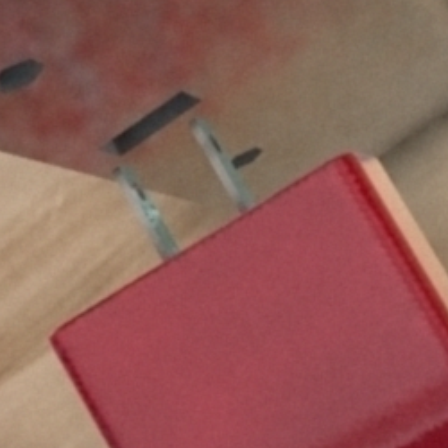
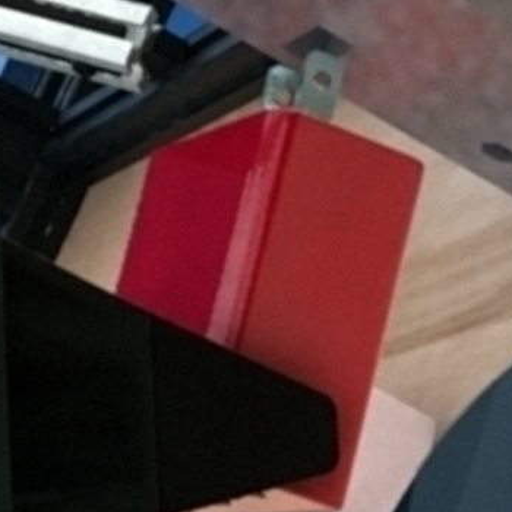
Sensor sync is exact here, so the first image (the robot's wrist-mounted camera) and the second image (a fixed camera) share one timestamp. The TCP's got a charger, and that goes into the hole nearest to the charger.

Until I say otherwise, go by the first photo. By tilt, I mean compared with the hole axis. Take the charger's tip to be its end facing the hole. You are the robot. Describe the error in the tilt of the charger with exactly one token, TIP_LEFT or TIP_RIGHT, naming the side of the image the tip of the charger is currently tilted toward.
TIP_LEFT
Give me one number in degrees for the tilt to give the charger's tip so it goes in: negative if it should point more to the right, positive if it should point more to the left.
-2°
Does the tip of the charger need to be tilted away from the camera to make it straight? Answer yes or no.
yes
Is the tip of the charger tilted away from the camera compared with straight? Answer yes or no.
no
